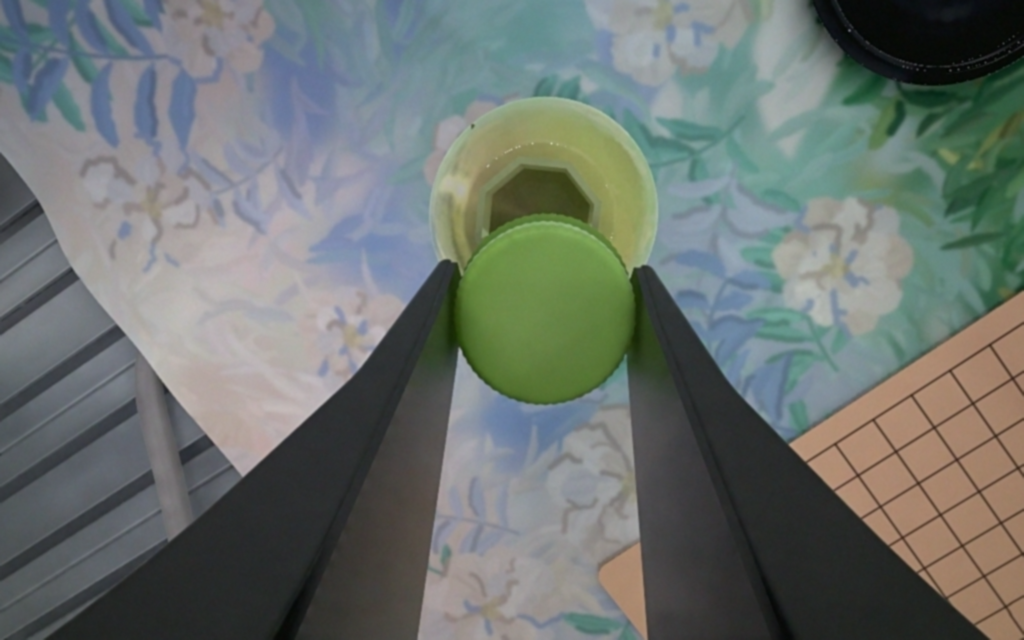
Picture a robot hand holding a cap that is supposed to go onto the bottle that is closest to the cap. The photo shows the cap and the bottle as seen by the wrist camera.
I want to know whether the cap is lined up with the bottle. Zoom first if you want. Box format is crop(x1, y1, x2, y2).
crop(380, 50, 800, 470)
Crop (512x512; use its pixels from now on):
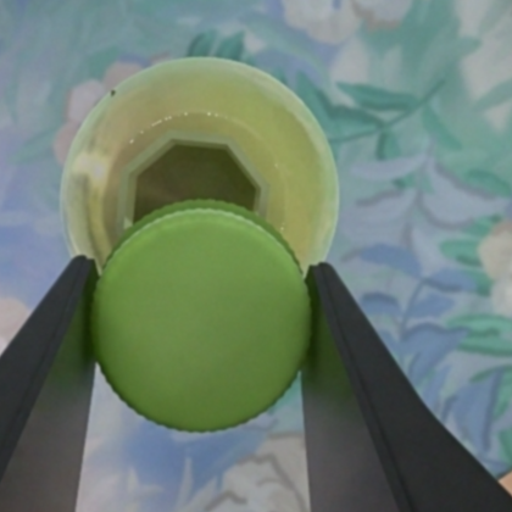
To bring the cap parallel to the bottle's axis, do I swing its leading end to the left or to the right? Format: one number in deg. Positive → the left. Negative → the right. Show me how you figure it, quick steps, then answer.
Leading end at (200, 306)
10 mm back along its center line: (200, 317)
If it were straight, that would be at (199, 316)
The difference has a component of 0.8 px to the right
At about 6.99 px/mm, that's 0.8 / 6.99 = 0.1 mm
Its rear end leans asin(0.1 / 10) = 1° that way, so its leading end points to the left
Final answer: -1
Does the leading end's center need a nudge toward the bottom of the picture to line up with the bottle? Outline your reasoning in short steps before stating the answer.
Leading end at (200, 306), bottle at (192, 208)
Gap along the axis ≈ 11.5 mm
Pushed straight on, it lands at (201, 297)
Its miss has a component of 88.3 px toward the bottom of the picture
Scale that way ≈ 5.94 px/mm
Offset = 88.3 / 5.94 = 14.9 mm
Final answer: No
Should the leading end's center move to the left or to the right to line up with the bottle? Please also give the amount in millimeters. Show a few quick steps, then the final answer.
Leading end at (200, 306), bottle at (192, 208)
Gap along the axis ≈ 11.5 mm
Pushed straight on, it lands at (201, 297)
Its miss has a component of 10.0 px to the right
Scale that way ≈ 5.93 px/mm
Offset = 10.0 / 5.93 = 1.7 mm
Final answer: 1.7 mm left
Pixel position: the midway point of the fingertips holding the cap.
(192, 272)
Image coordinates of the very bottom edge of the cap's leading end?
(199, 409)
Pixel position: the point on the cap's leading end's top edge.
(201, 198)
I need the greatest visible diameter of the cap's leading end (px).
212
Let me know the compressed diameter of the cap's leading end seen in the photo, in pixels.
208
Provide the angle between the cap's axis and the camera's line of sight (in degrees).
9
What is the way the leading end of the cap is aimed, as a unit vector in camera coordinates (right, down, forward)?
[0.05, -0.18, 0.98]
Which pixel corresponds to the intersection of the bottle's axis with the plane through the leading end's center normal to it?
(190, 210)
